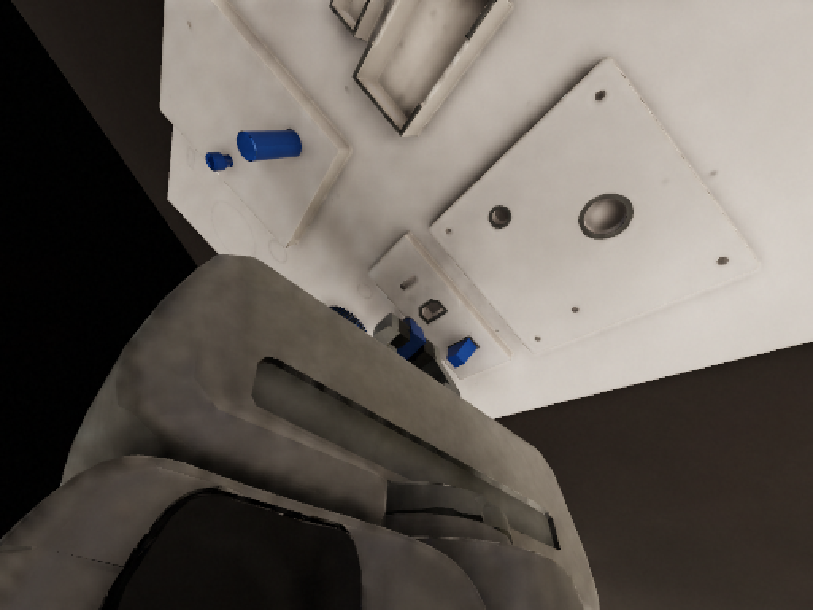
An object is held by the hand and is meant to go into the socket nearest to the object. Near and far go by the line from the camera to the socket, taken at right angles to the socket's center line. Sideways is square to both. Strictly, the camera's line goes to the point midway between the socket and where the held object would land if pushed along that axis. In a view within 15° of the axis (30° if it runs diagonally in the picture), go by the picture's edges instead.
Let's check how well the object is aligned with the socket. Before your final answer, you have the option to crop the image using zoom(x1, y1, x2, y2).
zoom(340, 260, 500, 420)
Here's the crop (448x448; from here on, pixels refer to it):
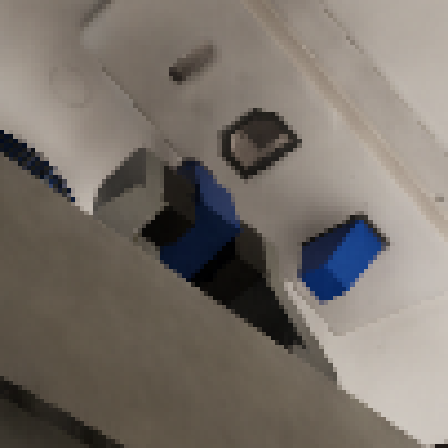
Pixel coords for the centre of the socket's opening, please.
(255, 142)
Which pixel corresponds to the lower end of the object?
(178, 185)
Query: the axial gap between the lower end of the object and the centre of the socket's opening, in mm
26.3 mm
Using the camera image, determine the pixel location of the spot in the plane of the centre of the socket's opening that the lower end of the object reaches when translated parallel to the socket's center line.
(222, 133)
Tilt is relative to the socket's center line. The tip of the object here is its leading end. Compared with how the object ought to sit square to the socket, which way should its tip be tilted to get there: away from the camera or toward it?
Toward it
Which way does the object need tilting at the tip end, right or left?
Right
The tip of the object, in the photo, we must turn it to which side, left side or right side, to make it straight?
right
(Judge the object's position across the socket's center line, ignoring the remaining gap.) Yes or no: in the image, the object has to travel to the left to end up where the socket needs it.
No
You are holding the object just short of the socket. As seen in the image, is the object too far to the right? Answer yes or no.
No
